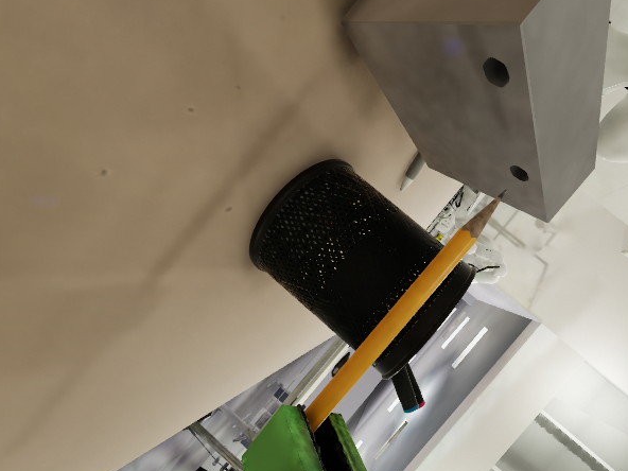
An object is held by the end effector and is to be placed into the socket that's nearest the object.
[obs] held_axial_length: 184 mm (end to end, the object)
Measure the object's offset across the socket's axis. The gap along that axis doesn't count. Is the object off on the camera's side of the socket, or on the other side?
the camera's side

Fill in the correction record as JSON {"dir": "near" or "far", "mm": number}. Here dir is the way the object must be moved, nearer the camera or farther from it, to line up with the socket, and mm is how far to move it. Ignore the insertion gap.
{"dir": "far", "mm": 3}
